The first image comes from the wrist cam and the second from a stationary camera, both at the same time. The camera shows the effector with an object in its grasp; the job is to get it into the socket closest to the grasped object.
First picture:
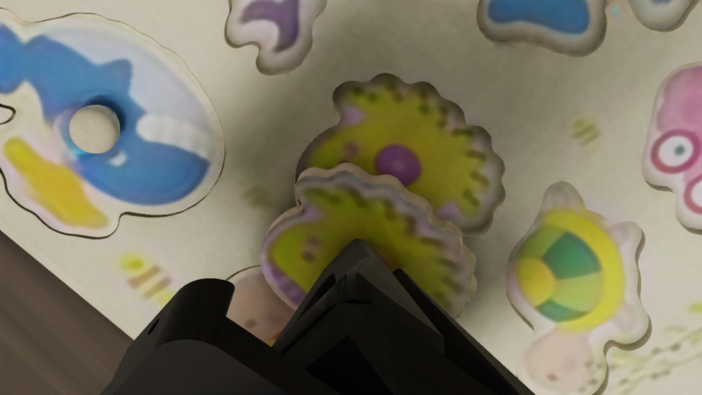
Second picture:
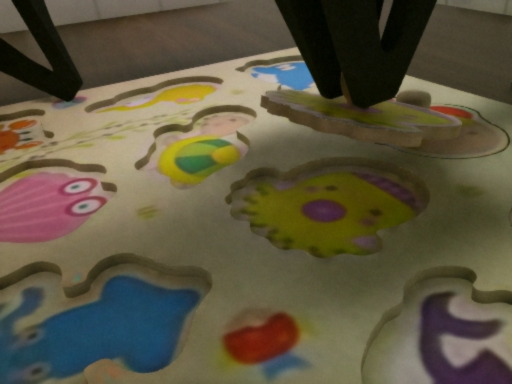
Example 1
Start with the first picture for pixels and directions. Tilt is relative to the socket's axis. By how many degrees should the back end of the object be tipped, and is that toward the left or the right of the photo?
8.6°, toward the right.
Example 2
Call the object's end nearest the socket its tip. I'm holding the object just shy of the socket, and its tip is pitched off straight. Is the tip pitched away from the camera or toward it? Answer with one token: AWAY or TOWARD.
TOWARD
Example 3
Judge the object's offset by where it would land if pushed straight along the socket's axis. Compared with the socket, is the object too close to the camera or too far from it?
Too far
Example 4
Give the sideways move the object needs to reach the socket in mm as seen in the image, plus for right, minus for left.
+8 mm
